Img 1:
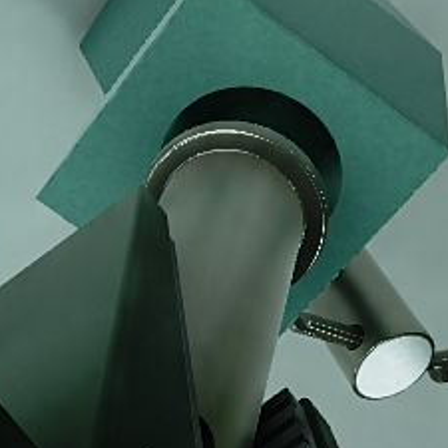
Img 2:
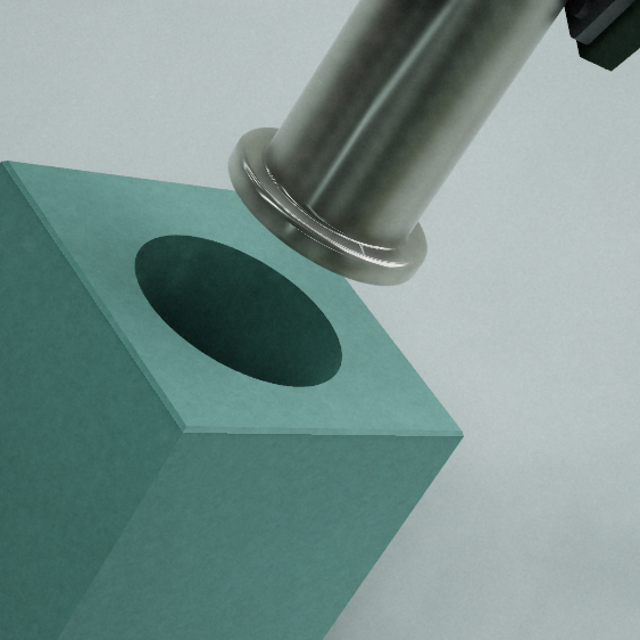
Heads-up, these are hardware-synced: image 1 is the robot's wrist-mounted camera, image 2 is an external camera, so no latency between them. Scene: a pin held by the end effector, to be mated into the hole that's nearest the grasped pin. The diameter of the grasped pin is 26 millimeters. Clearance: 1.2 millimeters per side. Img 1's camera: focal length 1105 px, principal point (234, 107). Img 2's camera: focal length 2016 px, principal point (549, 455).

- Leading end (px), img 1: (235, 206)
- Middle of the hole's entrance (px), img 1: (249, 173)
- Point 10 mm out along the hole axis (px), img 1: (240, 202)
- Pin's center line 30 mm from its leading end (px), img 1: (193, 320)
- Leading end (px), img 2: (321, 217)
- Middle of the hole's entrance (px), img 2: (240, 309)
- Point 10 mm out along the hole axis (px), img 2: (278, 246)
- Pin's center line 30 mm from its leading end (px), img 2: (455, 12)
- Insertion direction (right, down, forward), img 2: [-0.53, 0.72, 0.45]
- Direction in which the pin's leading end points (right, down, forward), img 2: [-0.55, 0.72, 0.43]
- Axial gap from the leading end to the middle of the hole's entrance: 16.6 mm
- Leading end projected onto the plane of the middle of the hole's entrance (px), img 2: (258, 321)
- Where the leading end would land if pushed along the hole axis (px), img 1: (250, 157)
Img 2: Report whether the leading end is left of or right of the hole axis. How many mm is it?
Right, 2.6 mm
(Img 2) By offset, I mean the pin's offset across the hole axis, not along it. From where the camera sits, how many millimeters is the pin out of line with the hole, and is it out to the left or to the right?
2.6 mm, to the right
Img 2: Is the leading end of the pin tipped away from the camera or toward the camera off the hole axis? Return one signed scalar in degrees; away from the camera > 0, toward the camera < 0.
-1.2
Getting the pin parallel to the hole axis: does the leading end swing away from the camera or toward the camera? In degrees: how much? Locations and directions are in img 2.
Away, 1.2 degrees
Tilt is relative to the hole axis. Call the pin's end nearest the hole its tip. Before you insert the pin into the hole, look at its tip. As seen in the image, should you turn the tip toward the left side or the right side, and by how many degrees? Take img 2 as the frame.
The right side, 1.5 degrees
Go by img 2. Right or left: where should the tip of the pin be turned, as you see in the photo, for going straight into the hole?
right
